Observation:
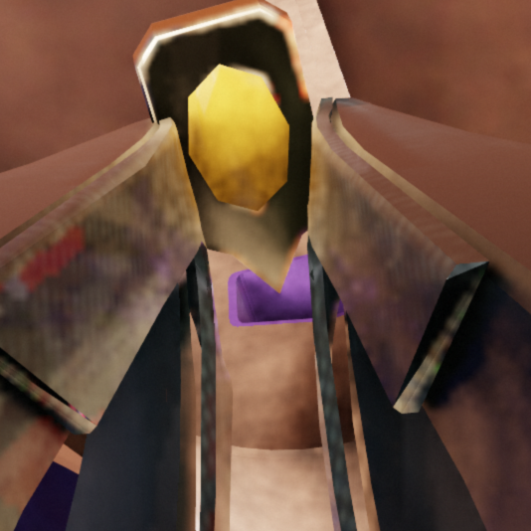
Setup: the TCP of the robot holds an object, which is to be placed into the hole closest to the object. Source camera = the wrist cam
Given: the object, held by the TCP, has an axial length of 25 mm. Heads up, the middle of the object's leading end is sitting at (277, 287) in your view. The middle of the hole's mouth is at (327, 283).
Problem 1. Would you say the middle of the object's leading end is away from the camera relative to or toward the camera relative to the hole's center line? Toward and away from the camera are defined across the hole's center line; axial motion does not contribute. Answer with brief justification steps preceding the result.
Leading end at (277, 287), hole at (327, 283)
Gap along the axis ≈ 8.0 mm
Pushed straight in, it lands at (301, 355)
Its miss has a component of 60.9 px toward the camera
Scale that way ≈ 7.09 px/mm
Offset = 60.9 / 7.09 = 8.6 mm
=> Toward

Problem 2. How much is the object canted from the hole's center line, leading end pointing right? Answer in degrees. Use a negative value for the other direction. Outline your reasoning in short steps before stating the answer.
Leading end at (277, 287)
20 mm back along its center line: (222, 74)
If it were straight, that would be at (207, 85)
The difference has a component of 18.0 px right
At about 13.32 px/mm, that's 18.0 / 13.32 = 1.4 mm
Its tail end leans asin(1.4 / 20) = 4° that way, so its leading end points left
=> -4

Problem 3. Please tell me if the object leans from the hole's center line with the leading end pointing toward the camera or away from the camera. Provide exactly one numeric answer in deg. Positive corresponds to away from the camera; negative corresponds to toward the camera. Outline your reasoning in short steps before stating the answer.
Leading end at (277, 287)
20 mm back along its center line: (222, 74)
If it were straight, that would be at (207, 85)
The difference has a component of 7.1 px away from the camera
At about 6.07 px/mm, that's 7.1 / 6.07 = 1.2 mm
Its tail end leans asin(1.2 / 20) = 3° that way, so its leading end points toward the camera
=> -3

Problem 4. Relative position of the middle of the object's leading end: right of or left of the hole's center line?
Left

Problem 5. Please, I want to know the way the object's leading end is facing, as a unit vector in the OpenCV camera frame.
[0.22, 0.84, 0.49]

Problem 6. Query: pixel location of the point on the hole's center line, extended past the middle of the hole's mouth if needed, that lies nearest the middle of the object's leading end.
(306, 215)
